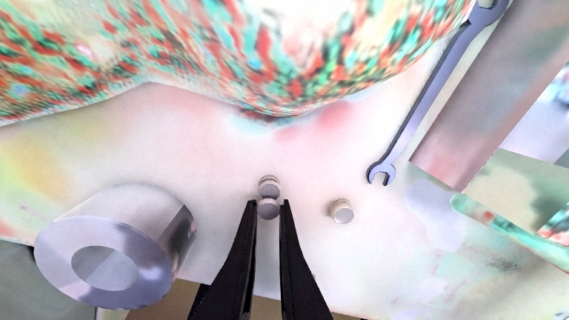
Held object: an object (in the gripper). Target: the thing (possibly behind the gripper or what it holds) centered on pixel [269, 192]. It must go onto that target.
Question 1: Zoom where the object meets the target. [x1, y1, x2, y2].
[220, 150, 320, 250]
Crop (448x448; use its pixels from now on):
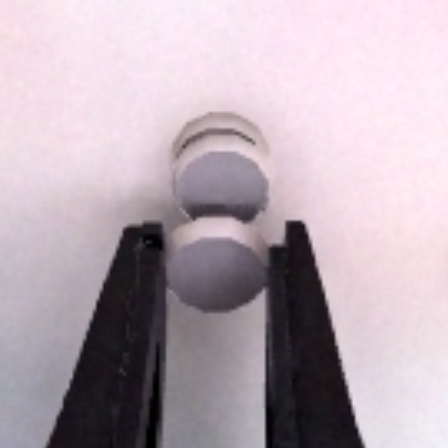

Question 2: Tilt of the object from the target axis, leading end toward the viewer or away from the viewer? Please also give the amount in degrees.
toward, 5°

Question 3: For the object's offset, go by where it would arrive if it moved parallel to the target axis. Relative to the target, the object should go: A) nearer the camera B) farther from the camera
A

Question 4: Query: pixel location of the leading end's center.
[217, 254]

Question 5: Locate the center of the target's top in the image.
[222, 190]

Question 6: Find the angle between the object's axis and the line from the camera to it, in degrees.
41°

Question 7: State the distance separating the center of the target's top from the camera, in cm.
13.8 cm

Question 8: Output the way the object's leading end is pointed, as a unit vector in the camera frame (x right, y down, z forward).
[-0.04, -0.46, 0.89]

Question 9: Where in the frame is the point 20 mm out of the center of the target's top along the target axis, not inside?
[216, 268]

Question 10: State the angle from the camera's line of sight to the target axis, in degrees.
31°

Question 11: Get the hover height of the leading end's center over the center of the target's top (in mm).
8.4 mm

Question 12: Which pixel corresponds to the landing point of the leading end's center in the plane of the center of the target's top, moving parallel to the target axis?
[219, 223]
